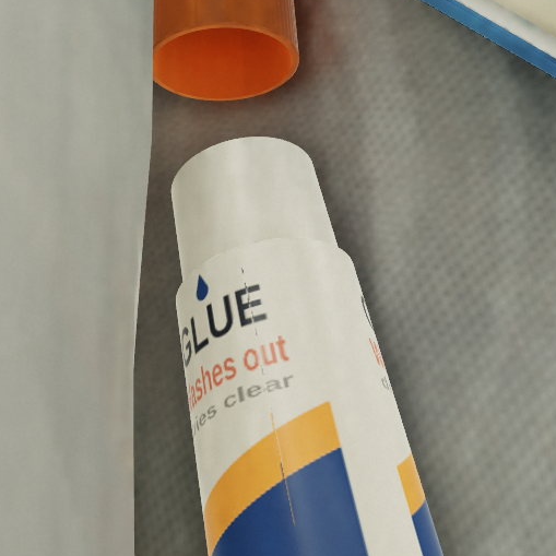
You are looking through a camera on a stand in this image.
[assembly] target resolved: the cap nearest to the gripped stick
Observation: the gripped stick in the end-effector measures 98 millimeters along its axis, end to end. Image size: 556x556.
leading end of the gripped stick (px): (243, 184)
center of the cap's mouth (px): (222, 66)
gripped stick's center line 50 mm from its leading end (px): (314, 512)
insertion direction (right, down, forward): [-0.05, -0.91, 0.41]
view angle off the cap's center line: 60 degrees
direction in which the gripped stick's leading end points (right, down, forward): [-0.18, -0.75, 0.63]
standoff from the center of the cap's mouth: 22.5 mm
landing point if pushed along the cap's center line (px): (238, 64)

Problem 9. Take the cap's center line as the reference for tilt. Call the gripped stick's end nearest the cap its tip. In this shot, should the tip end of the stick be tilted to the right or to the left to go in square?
It should be tilted to the right.

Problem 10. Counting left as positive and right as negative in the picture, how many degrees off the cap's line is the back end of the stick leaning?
-8°

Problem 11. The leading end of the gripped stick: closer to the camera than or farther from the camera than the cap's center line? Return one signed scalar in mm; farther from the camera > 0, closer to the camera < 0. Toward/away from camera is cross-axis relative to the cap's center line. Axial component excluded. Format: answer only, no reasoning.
-0.5

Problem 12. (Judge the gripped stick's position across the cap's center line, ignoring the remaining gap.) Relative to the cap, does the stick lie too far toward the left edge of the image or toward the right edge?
It lies too far toward the right edge.

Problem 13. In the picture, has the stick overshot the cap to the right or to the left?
It has overshot to the right.

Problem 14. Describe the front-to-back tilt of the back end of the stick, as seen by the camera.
Leaning toward the camera

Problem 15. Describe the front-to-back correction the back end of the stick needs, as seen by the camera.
Leaning away from the camera
